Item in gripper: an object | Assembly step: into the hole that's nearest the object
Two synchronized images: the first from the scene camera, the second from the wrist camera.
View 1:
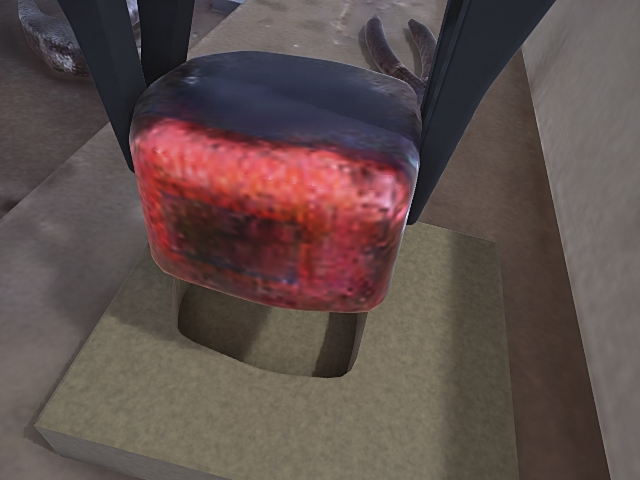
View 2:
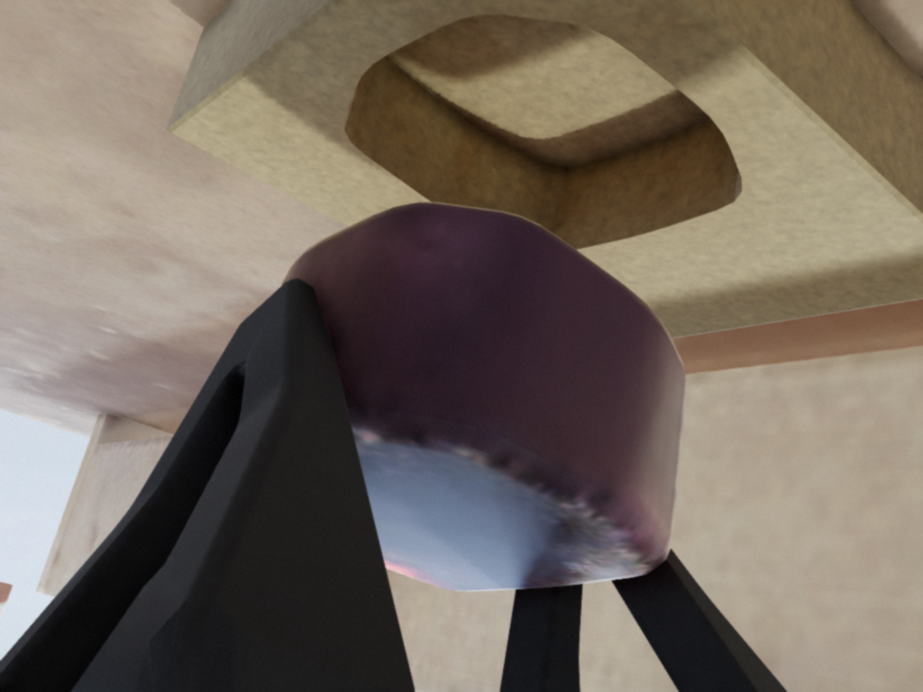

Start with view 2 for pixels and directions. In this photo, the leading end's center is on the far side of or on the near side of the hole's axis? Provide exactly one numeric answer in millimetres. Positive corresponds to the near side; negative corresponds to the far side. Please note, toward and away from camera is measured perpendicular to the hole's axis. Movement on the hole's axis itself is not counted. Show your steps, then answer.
View 2: leading end at [476, 331], hole at [534, 159]
View 1: leading end at [284, 227], hole at [278, 281]
Let g be the gap along the axis, d the offset away from view 2's camera, and s the offset to the right in view 2
s ≈ -3.4 mm
In view 2 it looks 30.1 mm out along the axis: 0.86 g + 0.51 d + 0.01 s = 30.1
In view 1 it looks 14.7 mm out along the axis: 0.59 g - 0.71 d + 0.39 s = 14.7
Solving: g = 32.4 mm, d = 4.4 mm
=> -4.4

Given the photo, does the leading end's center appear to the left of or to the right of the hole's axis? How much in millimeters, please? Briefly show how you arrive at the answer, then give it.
Leading end at [476, 331], hole at [534, 159]
Gap along the axis ≈ 32.4 mm
Pushed straight in, it lands at [513, 167]
Its miss has a component of 18.8 px left
Scale that way ≈ 5.58 px/mm
Offset = 18.8 / 5.58 = 3.4 mm
=> Left, 3.4 mm

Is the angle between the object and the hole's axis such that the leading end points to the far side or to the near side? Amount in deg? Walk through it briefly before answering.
If it were straight, the object would be seen about 70° from end-on
It's seen about 60° from end-on
Its tail end leans 70 - 60 = 10° to the near side, so its leading end points to the far side
=> Far side, 10°
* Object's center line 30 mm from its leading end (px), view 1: [288, 122]
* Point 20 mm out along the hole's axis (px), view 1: [284, 242]
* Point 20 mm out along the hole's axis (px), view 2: [512, 260]
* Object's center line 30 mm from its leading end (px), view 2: [439, 495]
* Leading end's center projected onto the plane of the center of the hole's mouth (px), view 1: [274, 295]
